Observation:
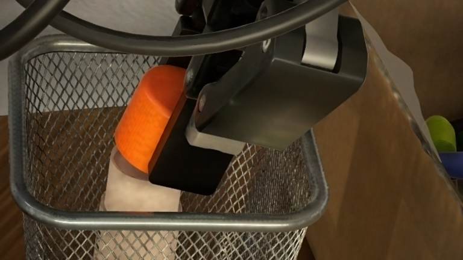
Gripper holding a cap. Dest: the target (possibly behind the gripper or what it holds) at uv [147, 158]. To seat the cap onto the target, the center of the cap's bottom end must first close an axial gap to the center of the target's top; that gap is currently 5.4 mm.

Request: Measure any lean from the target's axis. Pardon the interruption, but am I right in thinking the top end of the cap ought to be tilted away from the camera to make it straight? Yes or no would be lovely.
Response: Yes
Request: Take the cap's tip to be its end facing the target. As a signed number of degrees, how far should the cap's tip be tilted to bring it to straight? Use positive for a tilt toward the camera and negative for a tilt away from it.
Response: +4°
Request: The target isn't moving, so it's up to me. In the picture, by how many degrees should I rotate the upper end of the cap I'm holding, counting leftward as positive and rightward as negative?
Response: 15°
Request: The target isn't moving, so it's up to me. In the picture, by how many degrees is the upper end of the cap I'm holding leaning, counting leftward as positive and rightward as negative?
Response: -15°
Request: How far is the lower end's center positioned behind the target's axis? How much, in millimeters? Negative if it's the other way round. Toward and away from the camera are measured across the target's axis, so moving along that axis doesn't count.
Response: -1.3
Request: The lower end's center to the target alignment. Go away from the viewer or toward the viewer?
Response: Away
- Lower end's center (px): [155, 147]
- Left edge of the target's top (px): [110, 153]
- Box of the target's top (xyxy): [110, 136, 184, 180]
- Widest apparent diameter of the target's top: 74 px
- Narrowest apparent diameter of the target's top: 43 px
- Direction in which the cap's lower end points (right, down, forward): [-0.39, 0.71, 0.59]
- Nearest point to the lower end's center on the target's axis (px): [149, 144]
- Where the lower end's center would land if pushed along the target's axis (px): [153, 161]
